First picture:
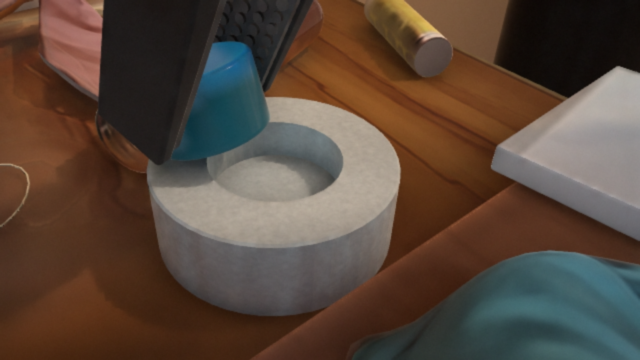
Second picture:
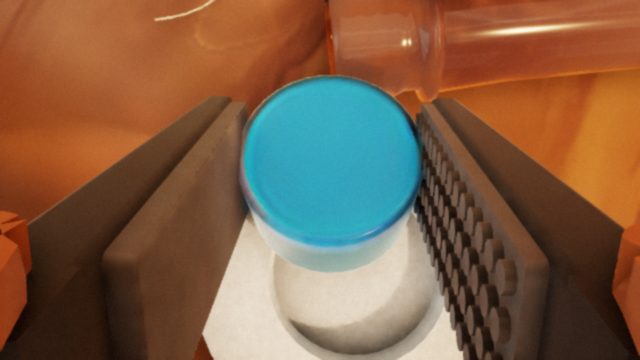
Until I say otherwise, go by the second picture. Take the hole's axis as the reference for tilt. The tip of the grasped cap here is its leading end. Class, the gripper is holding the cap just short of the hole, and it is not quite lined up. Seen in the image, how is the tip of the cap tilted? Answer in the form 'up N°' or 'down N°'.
down 17°
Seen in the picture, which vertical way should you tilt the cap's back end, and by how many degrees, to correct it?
Down, 17°
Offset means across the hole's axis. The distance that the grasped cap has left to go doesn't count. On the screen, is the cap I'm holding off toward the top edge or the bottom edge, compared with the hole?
top
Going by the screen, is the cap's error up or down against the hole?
The error is up on the screen.
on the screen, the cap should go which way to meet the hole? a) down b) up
a
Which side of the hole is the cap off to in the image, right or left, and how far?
Left, 5.8 mm
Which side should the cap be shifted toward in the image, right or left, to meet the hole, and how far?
Right, 5.8 mm
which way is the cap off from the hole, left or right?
left
